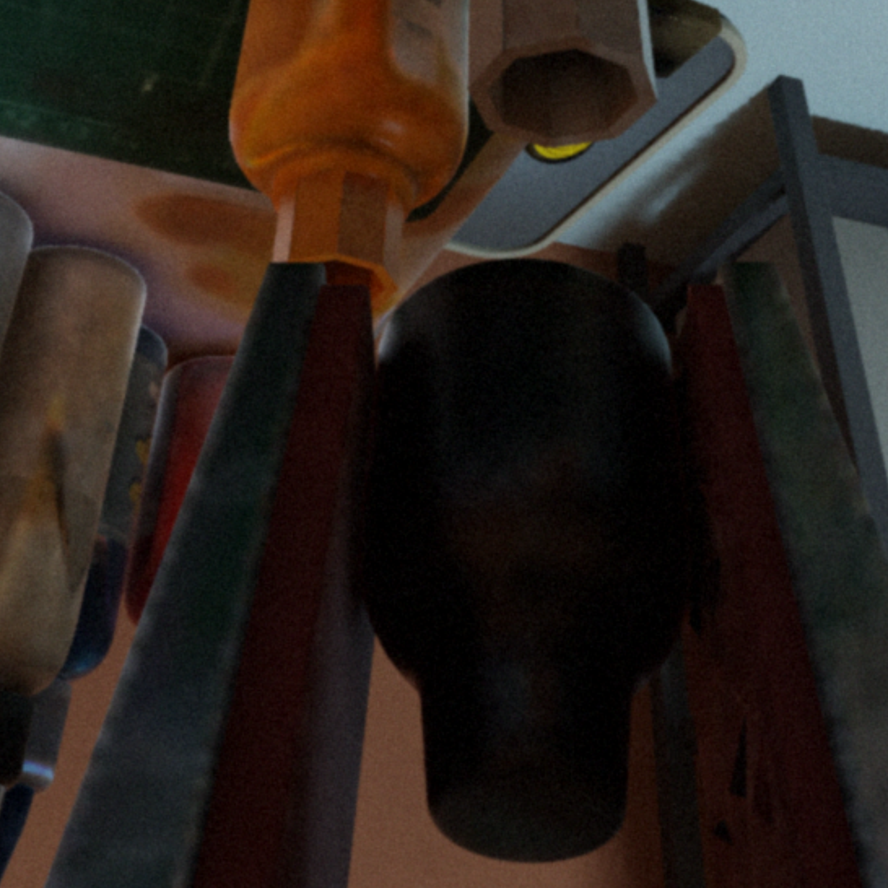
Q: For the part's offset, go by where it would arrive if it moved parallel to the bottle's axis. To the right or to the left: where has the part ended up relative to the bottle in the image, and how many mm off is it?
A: To the left, 3.4 mm
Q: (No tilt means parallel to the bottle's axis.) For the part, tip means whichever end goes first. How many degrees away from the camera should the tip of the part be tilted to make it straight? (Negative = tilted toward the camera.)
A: -15°
